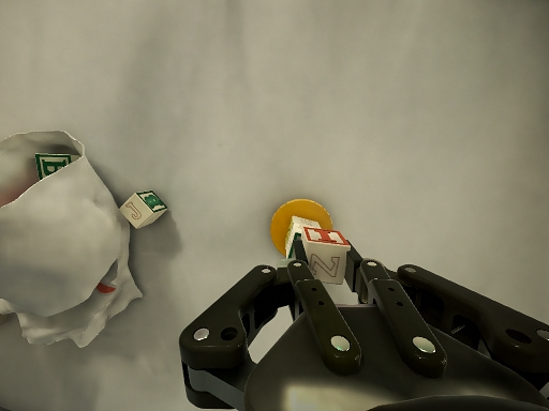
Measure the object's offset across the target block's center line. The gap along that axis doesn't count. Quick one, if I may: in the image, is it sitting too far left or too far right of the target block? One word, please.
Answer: right
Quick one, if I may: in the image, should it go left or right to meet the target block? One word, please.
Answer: left
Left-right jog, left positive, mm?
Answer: 10.1 mm
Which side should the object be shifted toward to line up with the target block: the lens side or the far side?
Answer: the far side
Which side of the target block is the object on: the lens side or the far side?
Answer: the lens side
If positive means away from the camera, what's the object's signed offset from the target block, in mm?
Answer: -4.7 mm
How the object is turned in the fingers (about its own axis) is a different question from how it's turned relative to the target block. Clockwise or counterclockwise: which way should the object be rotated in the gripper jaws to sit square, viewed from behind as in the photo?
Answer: Counterclockwise
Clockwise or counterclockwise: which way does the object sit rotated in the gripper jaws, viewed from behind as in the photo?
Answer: Clockwise
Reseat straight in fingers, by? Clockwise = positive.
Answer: -8°
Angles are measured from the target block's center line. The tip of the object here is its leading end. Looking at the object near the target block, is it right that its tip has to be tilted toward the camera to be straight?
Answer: No
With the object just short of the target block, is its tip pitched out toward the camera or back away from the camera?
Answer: Out toward the camera
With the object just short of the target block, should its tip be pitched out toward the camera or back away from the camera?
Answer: Back away from the camera
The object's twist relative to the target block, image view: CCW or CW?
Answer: CCW
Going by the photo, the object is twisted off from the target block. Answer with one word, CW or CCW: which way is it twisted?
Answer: CCW
